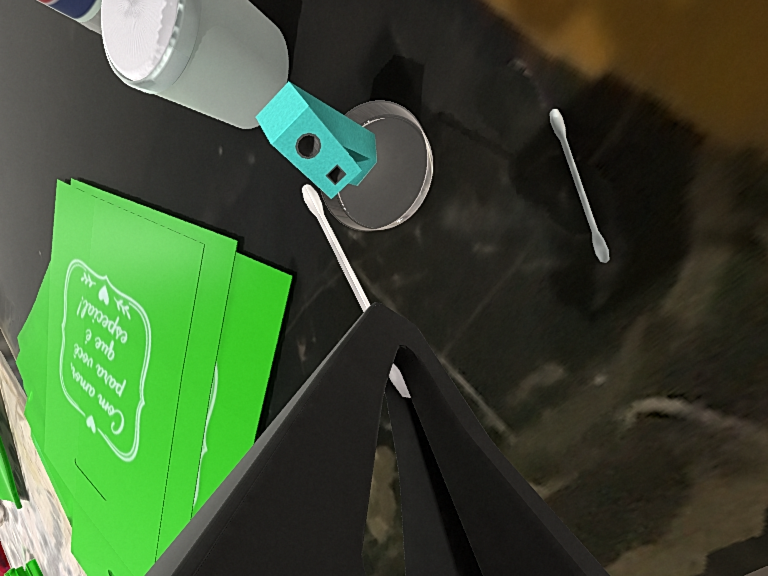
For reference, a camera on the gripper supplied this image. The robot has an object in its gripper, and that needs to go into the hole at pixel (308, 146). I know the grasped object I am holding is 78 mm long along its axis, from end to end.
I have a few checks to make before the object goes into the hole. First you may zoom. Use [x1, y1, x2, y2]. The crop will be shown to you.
[220, 70, 370, 220]
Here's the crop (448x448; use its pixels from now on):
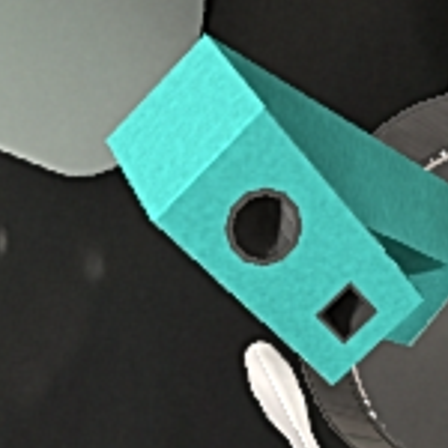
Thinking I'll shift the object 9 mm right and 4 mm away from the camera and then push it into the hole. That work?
Not yet. Tilt the object's tail end 3 degrees right and 2 degrees towards the camera, pivoting on its leading end. Then make that move, and slide it straight in.
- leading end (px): (256, 348)
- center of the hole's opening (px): (264, 228)
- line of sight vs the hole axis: 31 degrees
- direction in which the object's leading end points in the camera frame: [-0.42, -0.76, 0.50]
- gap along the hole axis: 26 mm
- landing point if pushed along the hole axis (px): (190, 238)
